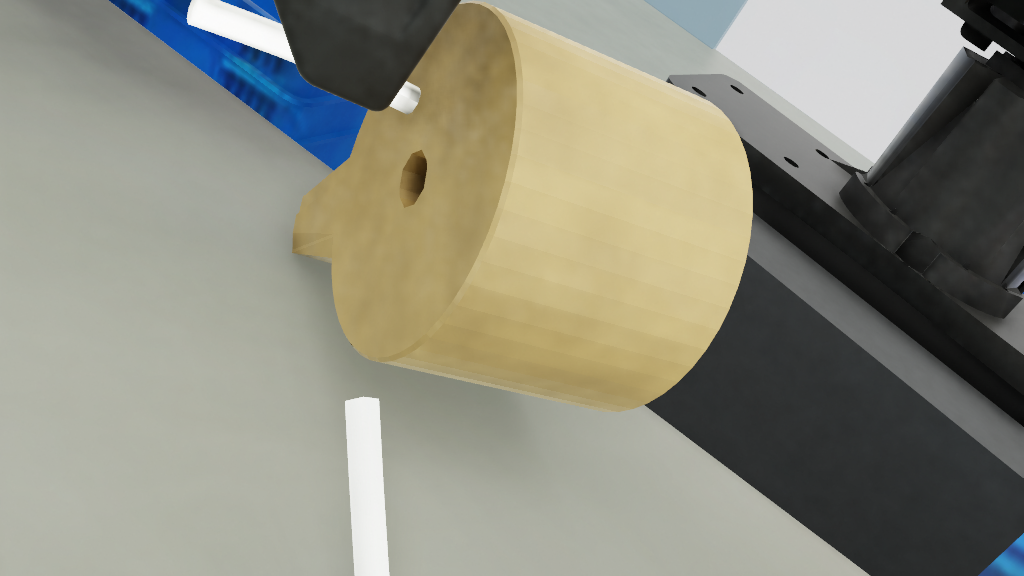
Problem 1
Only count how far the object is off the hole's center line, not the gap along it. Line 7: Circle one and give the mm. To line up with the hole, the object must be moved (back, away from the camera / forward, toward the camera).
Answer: Back, away from the camera, 3.1 mm

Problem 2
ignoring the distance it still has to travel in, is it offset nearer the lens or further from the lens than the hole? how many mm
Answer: nearer the lens, 3.1 mm

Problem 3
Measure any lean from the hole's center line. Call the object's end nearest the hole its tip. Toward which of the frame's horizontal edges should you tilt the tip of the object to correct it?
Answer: Toward the top edge

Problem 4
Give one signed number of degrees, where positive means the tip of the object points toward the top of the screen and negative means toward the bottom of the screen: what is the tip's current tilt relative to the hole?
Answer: -2

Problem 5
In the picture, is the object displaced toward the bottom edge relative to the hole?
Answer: No
